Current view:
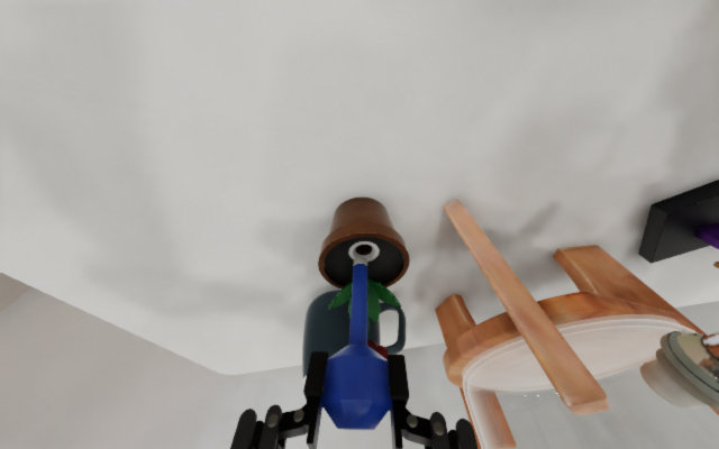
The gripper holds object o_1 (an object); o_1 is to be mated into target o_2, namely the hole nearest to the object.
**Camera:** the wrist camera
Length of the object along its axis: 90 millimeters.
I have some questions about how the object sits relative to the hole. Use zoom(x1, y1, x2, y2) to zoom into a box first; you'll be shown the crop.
zoom(290, 220, 410, 340)
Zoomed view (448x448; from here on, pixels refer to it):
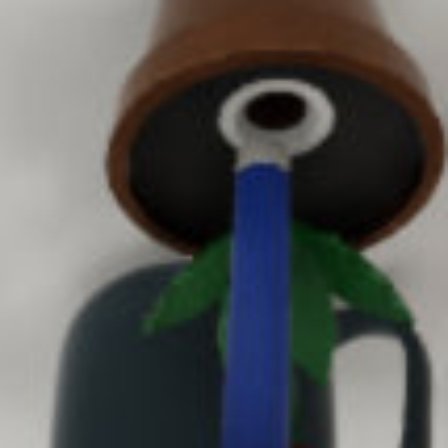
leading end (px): [264, 148]
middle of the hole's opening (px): [276, 120]
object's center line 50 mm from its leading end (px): [256, 418]
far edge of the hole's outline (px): [278, 146]
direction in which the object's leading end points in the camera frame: [0.03, -0.70, 0.71]
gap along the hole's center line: 2.8 mm
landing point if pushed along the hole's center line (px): [263, 137]
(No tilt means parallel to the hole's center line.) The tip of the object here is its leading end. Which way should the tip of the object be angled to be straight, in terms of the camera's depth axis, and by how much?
Away from the camera, 4°
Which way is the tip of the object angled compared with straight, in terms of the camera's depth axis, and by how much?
Toward the camera, 4°
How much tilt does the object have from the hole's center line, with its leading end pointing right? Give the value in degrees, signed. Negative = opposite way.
4
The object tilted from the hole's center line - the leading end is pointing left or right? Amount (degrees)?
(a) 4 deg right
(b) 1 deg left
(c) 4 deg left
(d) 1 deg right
a
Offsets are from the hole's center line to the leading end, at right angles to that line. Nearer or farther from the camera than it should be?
farther
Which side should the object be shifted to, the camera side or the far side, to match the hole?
The camera side, 4.7 mm.
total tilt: 6 deg
